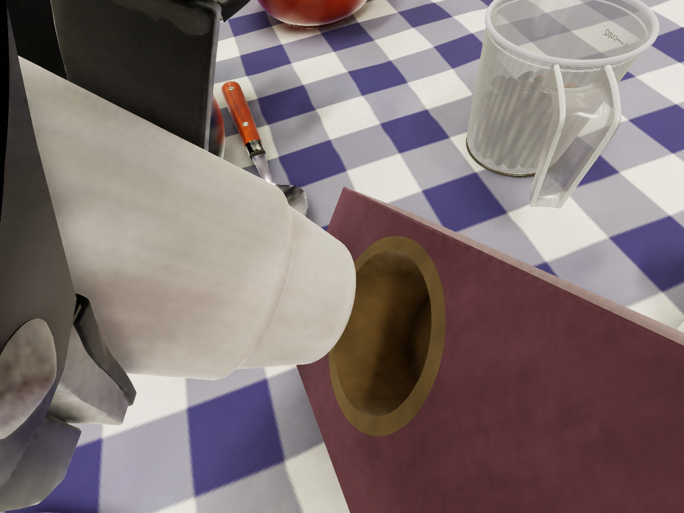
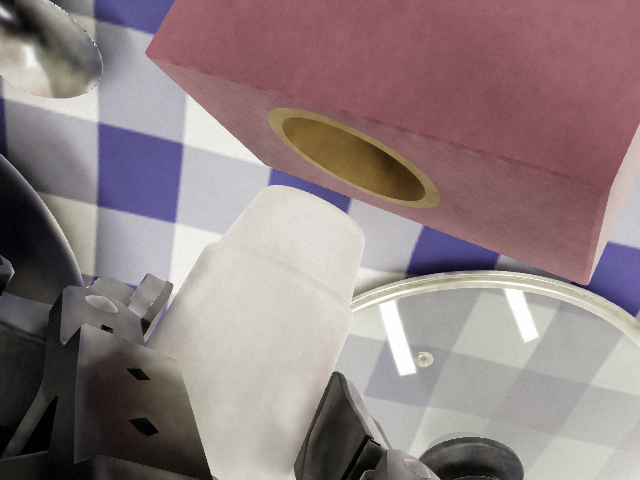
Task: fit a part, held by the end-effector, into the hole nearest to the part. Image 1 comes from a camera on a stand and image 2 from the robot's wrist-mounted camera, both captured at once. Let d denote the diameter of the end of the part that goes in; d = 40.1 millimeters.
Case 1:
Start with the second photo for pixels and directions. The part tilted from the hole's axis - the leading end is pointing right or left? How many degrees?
1 deg left
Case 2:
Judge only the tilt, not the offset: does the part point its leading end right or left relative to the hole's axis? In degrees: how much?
1 deg left
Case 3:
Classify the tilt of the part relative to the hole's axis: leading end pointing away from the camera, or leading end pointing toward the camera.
Away
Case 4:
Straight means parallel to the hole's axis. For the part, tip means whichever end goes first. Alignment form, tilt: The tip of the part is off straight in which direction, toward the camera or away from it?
The tip is off straight by 7° away from the camera.
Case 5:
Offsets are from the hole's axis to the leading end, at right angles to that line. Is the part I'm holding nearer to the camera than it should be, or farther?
It's nearer than it should be.
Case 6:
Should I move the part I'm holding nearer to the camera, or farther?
I should move it farther.
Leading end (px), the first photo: (322, 301)
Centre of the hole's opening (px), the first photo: (374, 328)
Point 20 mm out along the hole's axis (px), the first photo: (302, 314)
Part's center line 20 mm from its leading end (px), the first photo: (241, 277)
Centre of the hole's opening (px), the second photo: (352, 162)
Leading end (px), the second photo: (315, 211)
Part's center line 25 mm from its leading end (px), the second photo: (270, 301)
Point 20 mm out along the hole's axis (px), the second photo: (317, 230)
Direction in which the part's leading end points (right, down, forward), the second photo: [0.43, -0.87, 0.24]
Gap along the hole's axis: 16 mm
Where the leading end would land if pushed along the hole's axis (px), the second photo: (345, 154)
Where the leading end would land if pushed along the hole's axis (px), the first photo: (379, 313)
